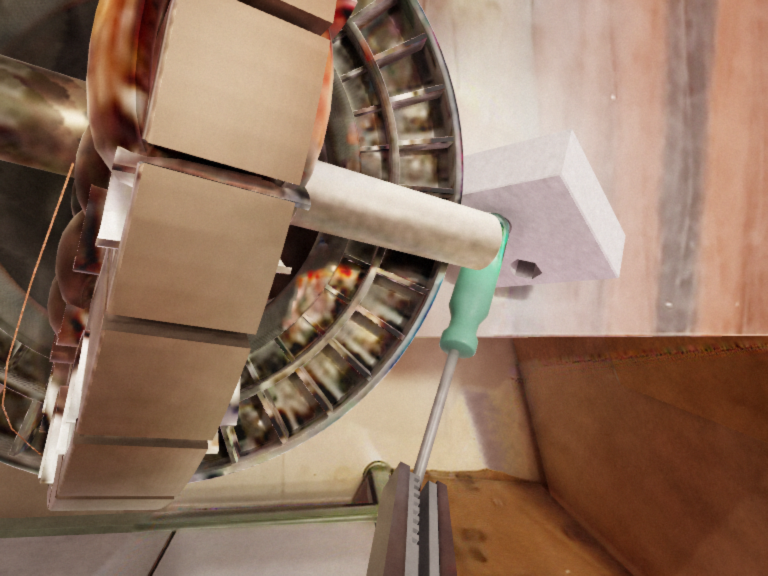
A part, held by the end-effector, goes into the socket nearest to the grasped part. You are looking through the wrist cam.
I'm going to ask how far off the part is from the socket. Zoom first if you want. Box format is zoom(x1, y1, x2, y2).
zoom(390, 160, 550, 320)
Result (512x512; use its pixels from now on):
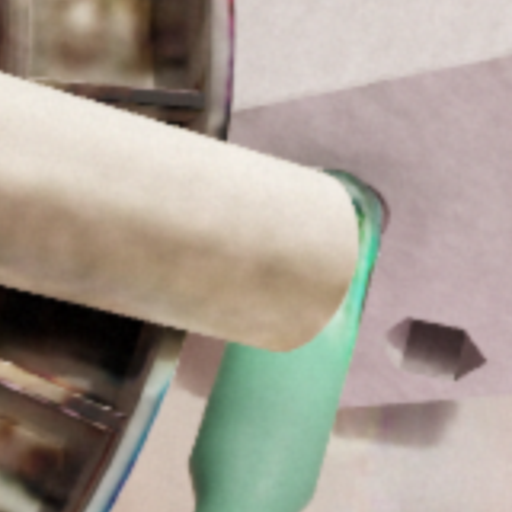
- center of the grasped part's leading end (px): (334, 193)
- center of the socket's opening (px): (329, 207)
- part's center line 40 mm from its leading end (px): (265, 431)
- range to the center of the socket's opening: 26.1 cm
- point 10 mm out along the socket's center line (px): (312, 264)
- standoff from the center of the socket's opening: 2.1 mm
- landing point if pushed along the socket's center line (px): (337, 181)
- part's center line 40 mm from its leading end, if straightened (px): (261, 440)

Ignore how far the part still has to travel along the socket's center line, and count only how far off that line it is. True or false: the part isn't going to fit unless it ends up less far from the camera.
False

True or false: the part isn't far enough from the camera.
True

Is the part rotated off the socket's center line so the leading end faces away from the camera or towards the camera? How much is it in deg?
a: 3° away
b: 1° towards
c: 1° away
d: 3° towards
a

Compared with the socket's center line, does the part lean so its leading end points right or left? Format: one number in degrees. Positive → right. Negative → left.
0

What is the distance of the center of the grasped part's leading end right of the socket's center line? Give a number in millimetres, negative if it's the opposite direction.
0.1
